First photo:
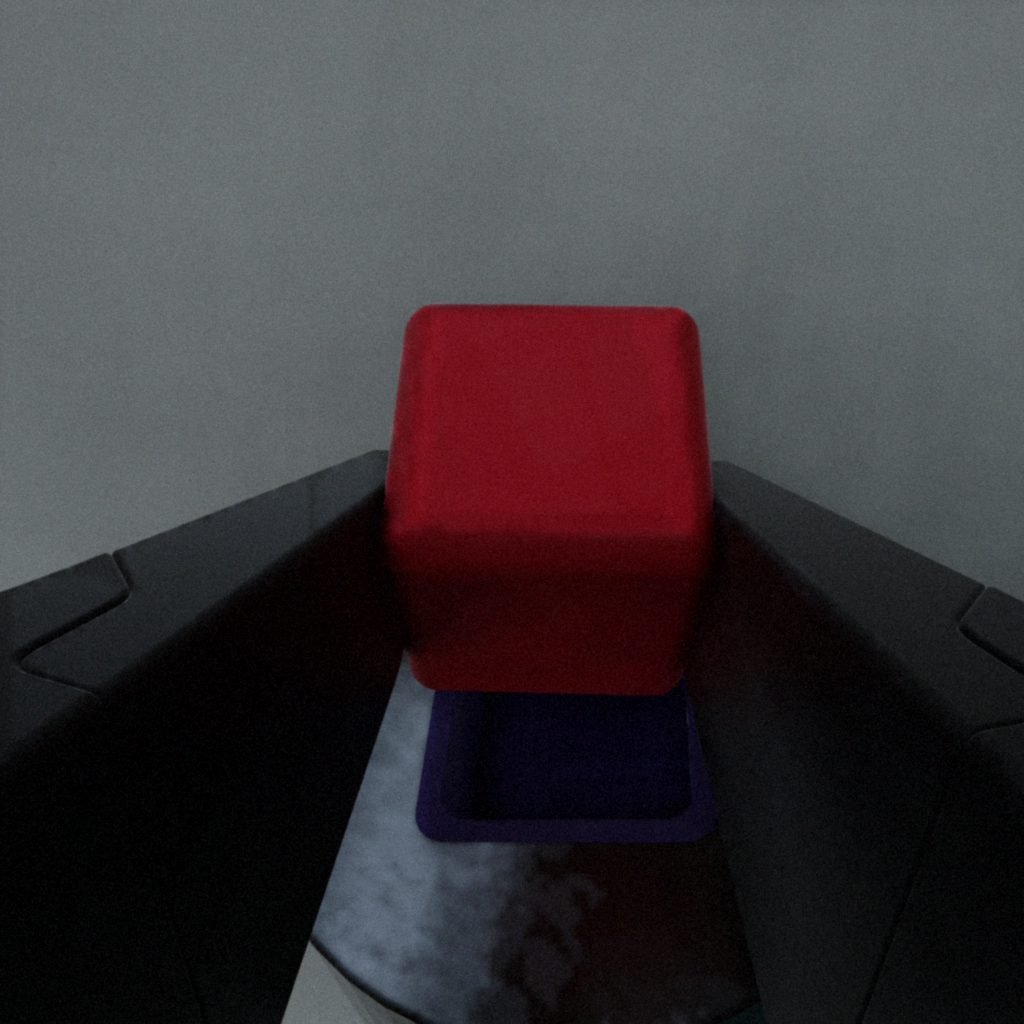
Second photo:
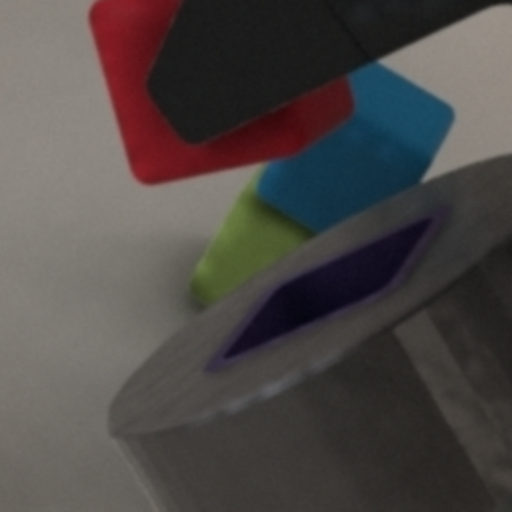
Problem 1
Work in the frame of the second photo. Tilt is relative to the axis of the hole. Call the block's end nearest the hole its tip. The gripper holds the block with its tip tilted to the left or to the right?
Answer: The tip is tilted to the left.
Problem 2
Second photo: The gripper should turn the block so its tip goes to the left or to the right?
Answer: So the tip goes to the right.
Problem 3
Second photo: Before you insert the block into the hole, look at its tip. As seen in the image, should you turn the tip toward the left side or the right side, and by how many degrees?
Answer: The right side, 15 degrees
